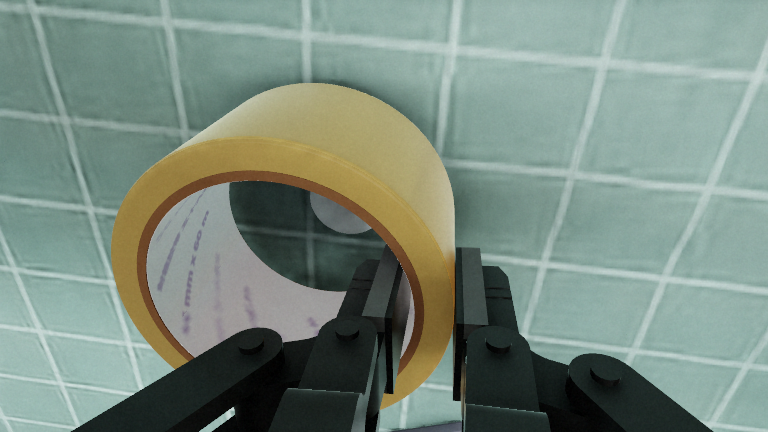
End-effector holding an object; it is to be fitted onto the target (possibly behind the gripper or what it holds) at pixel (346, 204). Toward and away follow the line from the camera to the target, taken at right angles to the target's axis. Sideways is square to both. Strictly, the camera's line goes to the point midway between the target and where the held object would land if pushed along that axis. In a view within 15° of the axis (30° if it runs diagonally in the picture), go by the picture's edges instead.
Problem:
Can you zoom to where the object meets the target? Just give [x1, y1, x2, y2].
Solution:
[170, 10, 570, 410]
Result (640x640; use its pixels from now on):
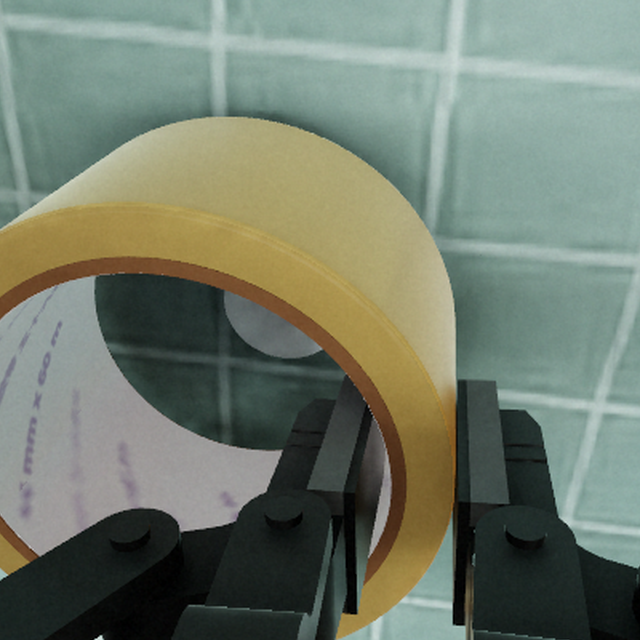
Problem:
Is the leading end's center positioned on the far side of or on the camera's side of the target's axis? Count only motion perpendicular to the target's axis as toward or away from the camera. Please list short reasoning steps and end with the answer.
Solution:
Leading end at (248, 322), target at (282, 310)
Gap along the axis ≈ 2.4 mm
Pushed straight on, it lands at (251, 317)
Its miss has a component of 18.5 px away from the camera
Scale that way ≈ 3.68 px/mm
Offset = 18.5 / 3.68 = 5.0 mm
Answer: far side
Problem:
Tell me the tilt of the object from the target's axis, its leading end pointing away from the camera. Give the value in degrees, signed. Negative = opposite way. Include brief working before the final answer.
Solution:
If it were straight, the object would be seen about 32° from end-on
It's seen about 32° from end-on
Its rear end leans 32 - 32 = 0°
Answer: 0
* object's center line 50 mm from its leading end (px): (180, 457)
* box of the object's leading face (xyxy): [52, 116, 453, 481]
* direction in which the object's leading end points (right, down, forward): [0.13, -0.48, 0.87]
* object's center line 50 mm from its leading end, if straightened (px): (184, 460)
